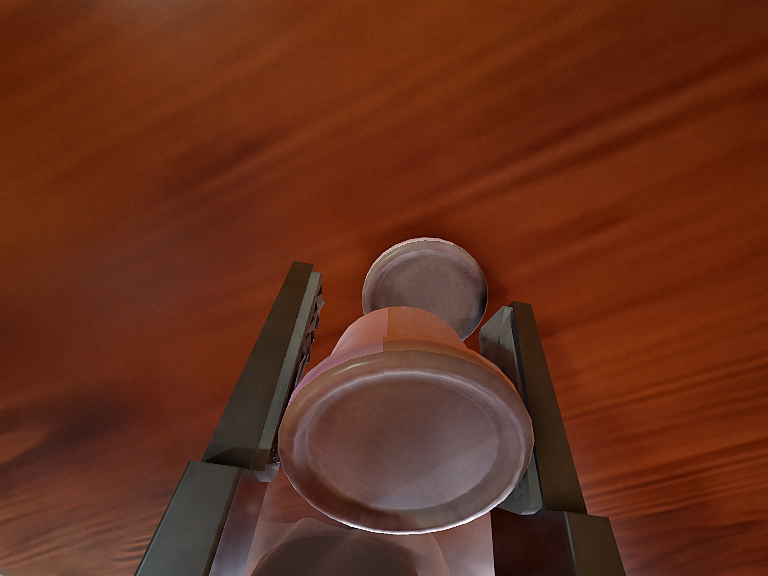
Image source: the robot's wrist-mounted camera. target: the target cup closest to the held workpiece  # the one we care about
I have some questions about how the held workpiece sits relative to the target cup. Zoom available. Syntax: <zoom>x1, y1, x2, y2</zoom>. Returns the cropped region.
<zoom>190, 150, 600, 560</zoom>
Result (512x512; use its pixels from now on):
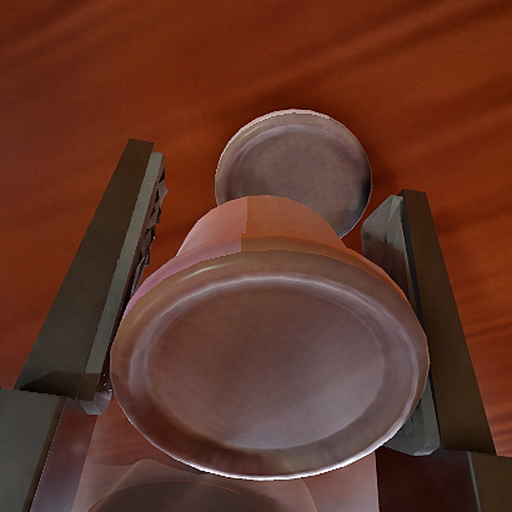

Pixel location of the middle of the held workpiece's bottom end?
(261, 263)

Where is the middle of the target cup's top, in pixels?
(293, 191)

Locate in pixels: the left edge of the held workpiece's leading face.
(182, 273)

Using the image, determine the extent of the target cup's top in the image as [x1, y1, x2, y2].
[214, 114, 372, 256]

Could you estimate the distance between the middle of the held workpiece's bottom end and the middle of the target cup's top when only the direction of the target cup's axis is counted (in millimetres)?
30.2

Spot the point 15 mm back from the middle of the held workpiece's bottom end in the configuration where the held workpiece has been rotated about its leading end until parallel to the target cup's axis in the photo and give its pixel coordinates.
(263, 324)

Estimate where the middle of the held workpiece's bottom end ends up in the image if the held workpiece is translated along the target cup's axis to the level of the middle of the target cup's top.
(258, 191)

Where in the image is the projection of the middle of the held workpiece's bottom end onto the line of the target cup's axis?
(309, 263)

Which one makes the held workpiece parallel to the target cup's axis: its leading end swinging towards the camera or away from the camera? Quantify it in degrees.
0°

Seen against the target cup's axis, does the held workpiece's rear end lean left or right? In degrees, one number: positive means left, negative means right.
-1

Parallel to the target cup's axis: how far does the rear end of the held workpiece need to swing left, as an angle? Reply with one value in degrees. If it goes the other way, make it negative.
1

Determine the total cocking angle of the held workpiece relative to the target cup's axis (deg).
1

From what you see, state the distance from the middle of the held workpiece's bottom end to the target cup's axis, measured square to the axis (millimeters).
9.0
